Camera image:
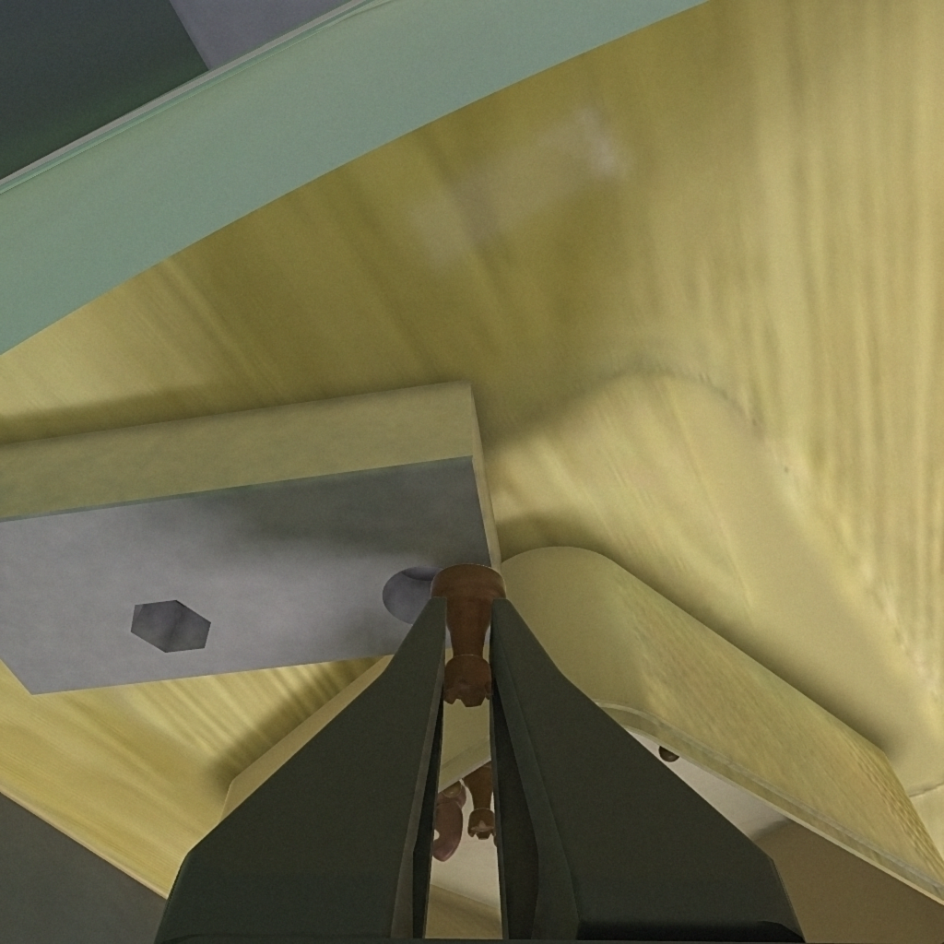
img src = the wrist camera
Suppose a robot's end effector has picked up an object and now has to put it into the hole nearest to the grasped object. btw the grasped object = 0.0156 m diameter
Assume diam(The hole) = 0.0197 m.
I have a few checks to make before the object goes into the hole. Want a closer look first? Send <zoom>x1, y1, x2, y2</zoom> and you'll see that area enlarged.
<zoom>340, 390, 680, 730</zoom>
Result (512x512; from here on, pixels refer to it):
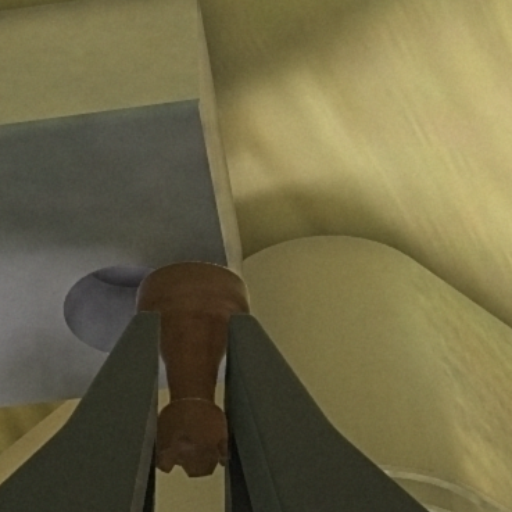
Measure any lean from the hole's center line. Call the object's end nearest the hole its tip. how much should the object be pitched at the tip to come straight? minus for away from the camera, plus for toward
-9°
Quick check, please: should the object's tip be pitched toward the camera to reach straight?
No
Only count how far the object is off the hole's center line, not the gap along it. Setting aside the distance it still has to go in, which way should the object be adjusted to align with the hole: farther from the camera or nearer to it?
Farther
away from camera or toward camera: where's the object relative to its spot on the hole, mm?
toward camera, 12.3 mm
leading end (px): (192, 293)
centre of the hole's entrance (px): (128, 311)
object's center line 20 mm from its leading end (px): (192, 426)
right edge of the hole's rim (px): (194, 312)
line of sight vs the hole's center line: 47°
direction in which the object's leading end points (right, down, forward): [0.00, -0.72, 0.69]
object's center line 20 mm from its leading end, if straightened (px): (195, 411)
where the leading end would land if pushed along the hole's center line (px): (192, 253)
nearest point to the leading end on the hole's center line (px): (126, 352)
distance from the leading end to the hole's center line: 15.4 mm
